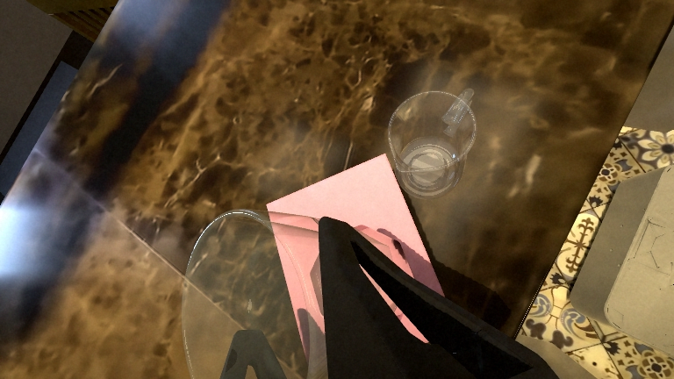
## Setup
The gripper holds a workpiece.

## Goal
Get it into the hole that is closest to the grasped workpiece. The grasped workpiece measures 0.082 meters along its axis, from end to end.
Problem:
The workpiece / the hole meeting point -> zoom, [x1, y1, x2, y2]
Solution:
[180, 99, 460, 379]
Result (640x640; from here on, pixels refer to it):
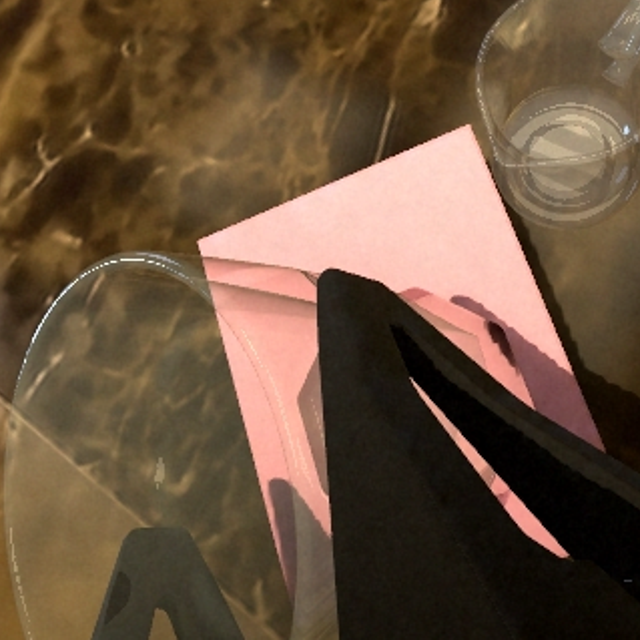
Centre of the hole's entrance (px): (411, 411)
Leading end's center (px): (401, 415)
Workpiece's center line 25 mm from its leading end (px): (341, 433)
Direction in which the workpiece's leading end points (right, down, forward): [0.60, 0.10, 0.79]
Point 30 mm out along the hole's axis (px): (385, 424)
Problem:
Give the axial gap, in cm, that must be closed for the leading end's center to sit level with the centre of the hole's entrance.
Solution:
Unclear from nearly end-on: about 1.6 to 3.7 cm. A side view would settle it.
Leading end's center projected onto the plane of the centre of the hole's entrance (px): (422, 404)
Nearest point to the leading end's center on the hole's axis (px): (388, 423)
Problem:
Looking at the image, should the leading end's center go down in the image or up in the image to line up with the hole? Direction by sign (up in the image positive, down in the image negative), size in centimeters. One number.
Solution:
-0.2
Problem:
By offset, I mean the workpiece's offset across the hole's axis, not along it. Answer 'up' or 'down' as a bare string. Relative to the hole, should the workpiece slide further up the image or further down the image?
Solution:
down
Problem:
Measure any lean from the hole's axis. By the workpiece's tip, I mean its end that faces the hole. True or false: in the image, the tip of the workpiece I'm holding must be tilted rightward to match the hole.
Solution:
False
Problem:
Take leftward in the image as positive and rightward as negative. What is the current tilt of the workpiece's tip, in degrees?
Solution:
-19.6°
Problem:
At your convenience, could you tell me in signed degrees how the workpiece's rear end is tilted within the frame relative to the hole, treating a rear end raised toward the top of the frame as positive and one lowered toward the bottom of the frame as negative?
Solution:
-3.4°
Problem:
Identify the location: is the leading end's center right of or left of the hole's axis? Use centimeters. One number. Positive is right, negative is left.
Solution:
0.3
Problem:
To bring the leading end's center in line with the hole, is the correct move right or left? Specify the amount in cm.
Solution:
0.3 cm left
